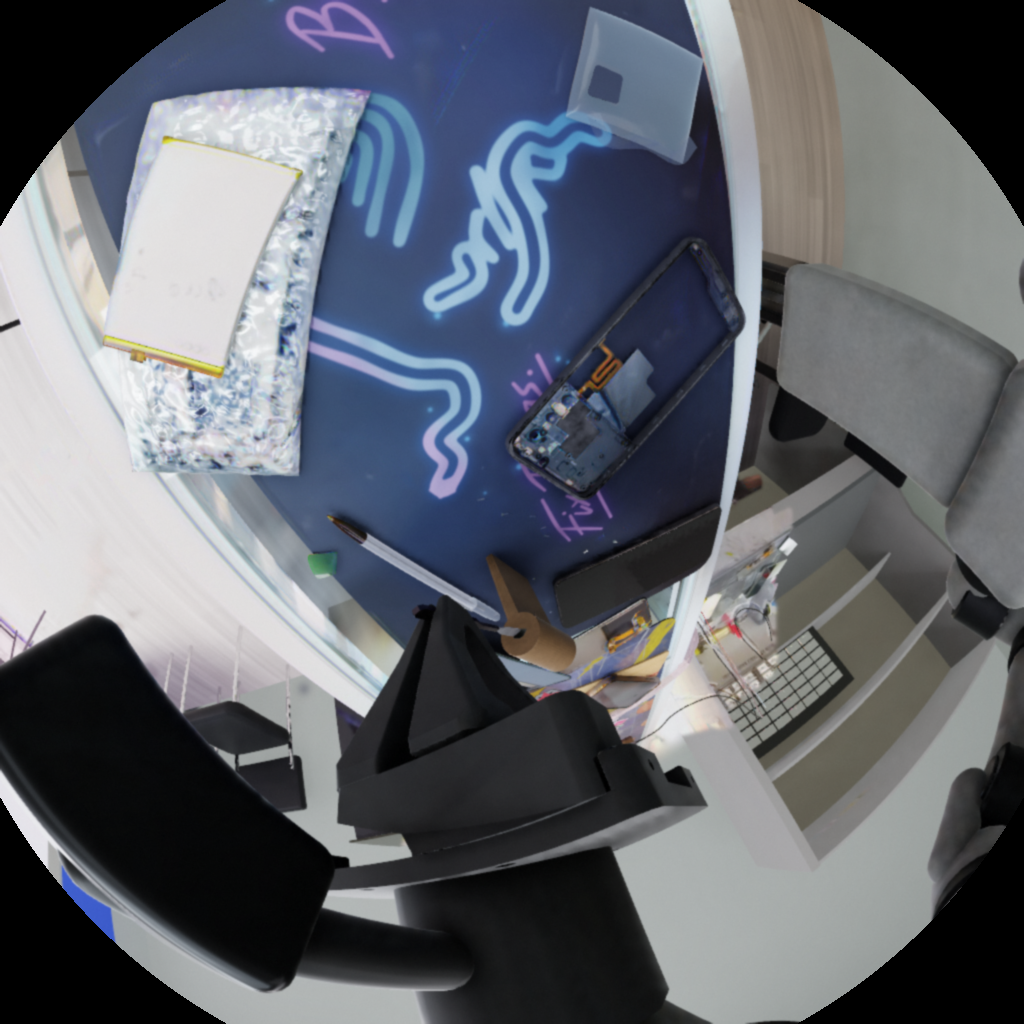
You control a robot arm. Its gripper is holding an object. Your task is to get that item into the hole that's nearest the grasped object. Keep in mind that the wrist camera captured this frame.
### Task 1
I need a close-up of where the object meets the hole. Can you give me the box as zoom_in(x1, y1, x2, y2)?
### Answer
zoom_in(460, 580, 560, 680)
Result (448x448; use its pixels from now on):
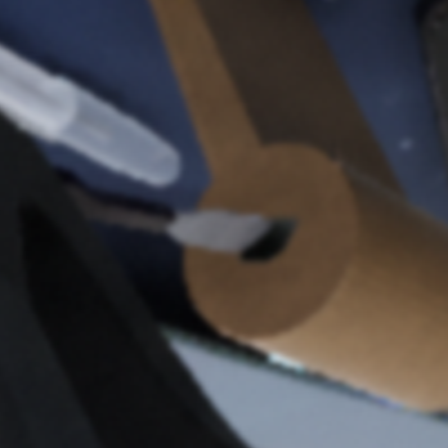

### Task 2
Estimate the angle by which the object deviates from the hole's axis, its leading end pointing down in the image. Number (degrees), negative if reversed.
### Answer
-6

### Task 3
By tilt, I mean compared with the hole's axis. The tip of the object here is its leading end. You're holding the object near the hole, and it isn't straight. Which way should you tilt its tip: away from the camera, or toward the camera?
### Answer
toward

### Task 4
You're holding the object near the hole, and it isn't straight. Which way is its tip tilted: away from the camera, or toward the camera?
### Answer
away

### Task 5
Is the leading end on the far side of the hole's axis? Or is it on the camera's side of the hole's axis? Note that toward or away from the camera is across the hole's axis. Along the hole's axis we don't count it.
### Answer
Camera's side
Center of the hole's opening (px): [268, 239]
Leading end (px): [257, 237]
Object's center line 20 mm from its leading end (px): [186, 223]
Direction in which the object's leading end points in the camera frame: [0.40, 0.35, 0.85]
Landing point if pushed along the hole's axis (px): [299, 258]
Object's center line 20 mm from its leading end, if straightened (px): [159, 187]
